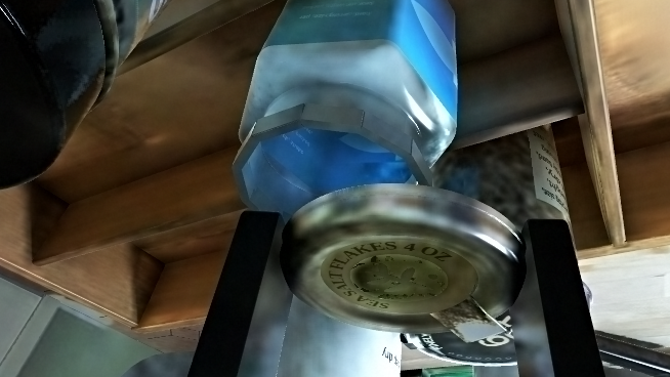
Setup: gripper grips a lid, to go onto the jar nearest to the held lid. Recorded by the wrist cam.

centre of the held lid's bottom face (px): [402, 260]
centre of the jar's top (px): [333, 195]
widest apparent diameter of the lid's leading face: 246 px
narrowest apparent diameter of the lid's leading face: 129 px
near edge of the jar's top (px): [334, 121]
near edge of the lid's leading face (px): [423, 183]
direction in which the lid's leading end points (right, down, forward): [0.07, -0.78, 0.62]
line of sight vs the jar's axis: 51.6°
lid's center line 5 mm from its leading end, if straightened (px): [401, 282]
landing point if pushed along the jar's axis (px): [405, 209]
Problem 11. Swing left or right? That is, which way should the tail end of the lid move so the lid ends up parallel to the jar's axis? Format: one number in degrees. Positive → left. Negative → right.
-0.5
